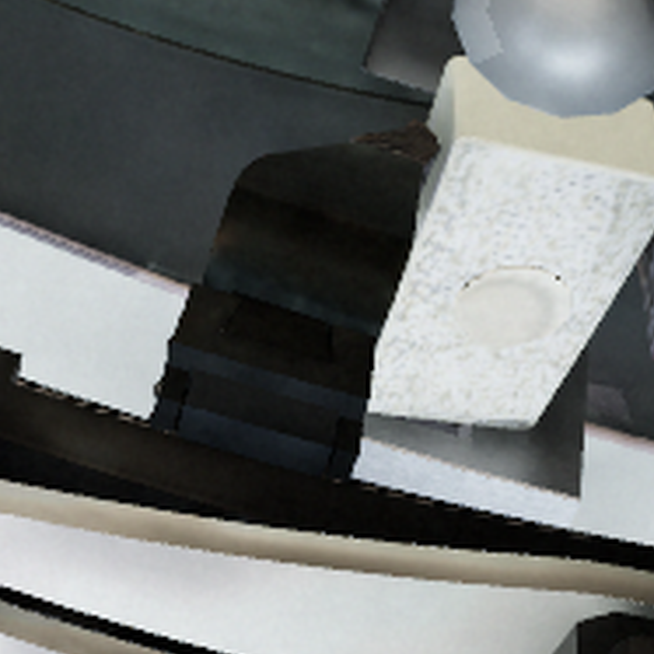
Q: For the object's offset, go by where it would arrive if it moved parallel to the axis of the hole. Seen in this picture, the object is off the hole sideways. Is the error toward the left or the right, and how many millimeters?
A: Toward the right, 11.7 mm
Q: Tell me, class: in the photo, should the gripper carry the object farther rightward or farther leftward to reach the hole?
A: It should carry it farther leftward.
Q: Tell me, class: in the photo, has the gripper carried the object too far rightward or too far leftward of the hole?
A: It has carried it too far rightward.
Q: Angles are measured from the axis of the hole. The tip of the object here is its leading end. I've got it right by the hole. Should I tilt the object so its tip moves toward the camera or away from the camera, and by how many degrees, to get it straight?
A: Tip toward the camera, 12°
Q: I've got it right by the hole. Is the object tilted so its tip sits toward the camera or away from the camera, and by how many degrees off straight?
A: Tip away from the camera, 12°
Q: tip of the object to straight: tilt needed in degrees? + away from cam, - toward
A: -12°
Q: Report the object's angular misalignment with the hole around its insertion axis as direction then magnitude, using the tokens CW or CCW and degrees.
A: CCW 14
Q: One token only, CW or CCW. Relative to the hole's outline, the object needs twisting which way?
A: CW
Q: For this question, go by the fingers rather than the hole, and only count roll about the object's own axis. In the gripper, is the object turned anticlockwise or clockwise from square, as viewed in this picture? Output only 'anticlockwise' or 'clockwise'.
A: anticlockwise
